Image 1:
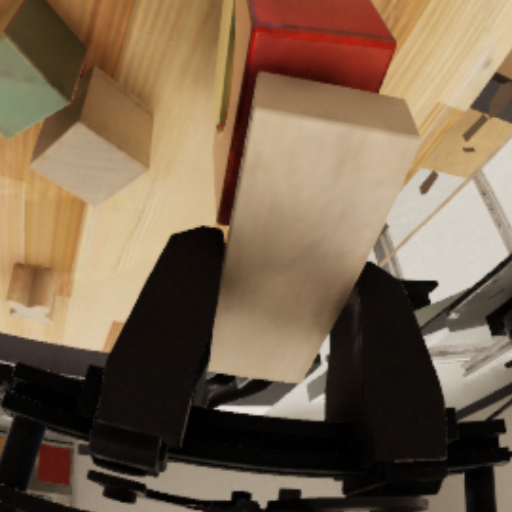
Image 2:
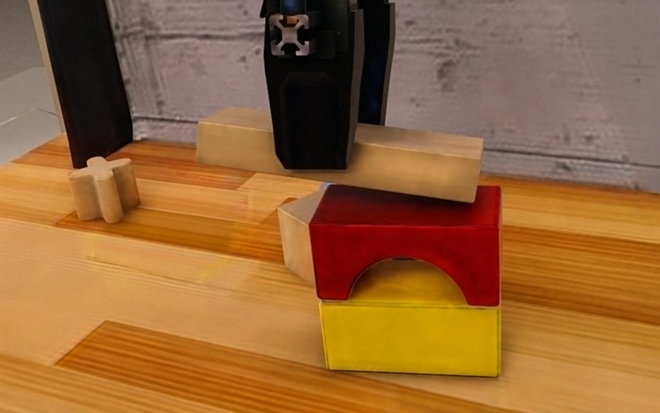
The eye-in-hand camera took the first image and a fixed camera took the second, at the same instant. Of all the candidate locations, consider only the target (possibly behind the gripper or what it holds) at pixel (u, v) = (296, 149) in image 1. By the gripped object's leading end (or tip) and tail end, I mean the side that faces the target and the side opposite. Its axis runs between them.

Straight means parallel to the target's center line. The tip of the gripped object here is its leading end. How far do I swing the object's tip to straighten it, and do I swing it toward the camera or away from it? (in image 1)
11°, toward the camera
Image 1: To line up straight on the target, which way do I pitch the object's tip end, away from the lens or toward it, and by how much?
Toward the lens, 11°
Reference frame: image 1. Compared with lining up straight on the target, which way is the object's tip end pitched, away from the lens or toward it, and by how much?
Away from the lens, 11°
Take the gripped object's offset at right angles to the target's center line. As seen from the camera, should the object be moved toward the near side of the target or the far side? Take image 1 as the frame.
near
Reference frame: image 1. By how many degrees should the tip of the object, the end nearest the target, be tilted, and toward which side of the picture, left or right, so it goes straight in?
8° to the left
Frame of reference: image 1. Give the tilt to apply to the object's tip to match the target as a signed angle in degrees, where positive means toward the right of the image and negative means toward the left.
-8°
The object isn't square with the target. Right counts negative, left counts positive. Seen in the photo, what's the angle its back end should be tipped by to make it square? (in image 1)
-8°
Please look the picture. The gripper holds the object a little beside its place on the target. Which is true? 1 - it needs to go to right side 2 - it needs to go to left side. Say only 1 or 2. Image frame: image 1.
1
